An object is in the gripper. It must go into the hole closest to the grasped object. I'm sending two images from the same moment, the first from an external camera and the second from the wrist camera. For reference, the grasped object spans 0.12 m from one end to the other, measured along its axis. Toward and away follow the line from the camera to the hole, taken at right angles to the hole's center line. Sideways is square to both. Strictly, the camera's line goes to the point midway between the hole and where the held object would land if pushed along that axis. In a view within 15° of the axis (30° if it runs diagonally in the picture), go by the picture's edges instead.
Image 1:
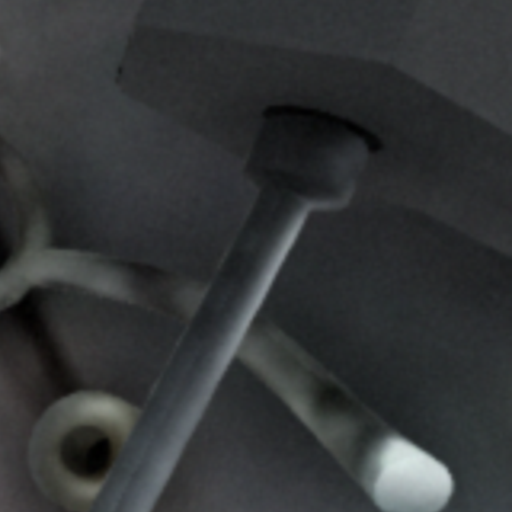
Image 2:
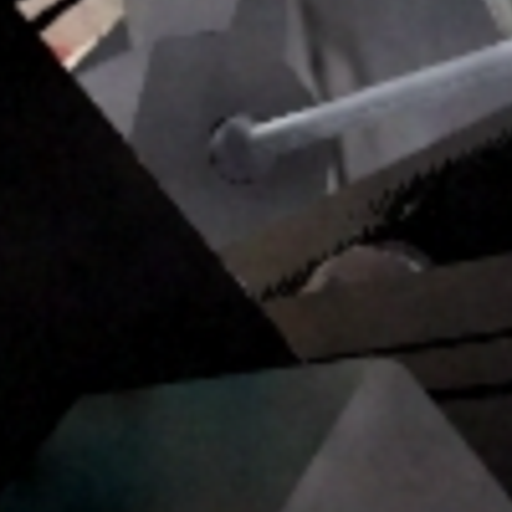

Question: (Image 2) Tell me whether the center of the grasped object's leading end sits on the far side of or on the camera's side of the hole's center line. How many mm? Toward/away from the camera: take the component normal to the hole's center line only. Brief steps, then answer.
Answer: Image 2: leading end at (236, 151), hole at (235, 150)
Image 1: leading end at (315, 136), hole at (321, 129)
Let g be the gap along the axis, d the offset away from image 2's camera, and s the offset downward in image 2
s ≈ 0.1 mm
In image 2 it looks 0.0 mm out along the axis: 0.62 g + 0.79 d = 0.0
In image 1 it looks 0.6 mm out along the axis: 0.96 g + 0.29 d = 0.6
Solving: g = 0.8 mm, d = -0.6 mm
=> camera's side, 0.6 mm
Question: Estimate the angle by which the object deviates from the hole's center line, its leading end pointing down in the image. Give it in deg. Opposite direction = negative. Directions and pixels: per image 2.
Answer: -1
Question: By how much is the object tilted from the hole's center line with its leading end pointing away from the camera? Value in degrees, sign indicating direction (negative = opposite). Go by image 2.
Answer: 6
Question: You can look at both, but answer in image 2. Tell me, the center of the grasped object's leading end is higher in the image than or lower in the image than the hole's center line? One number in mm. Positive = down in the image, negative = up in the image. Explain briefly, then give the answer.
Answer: Leading end at (236, 151), hole at (235, 150)
Gap along the axis ≈ 0.8 mm
Pushed straight in, it lands at (232, 152)
Its miss has a component of 1.0 px down in the image
Scale that way ≈ 8.3 px/mm
Offset = 1.0 / 8.3 = 0.1 mm
=> 0.1
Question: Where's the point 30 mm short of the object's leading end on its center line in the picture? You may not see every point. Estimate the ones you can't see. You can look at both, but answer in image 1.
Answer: (132, 490)
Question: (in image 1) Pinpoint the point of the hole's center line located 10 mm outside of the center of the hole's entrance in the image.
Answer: (262, 249)
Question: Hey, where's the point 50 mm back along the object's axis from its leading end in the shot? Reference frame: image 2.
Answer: (497, 62)
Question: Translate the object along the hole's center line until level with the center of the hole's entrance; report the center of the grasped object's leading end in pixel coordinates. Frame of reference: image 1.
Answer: (320, 126)
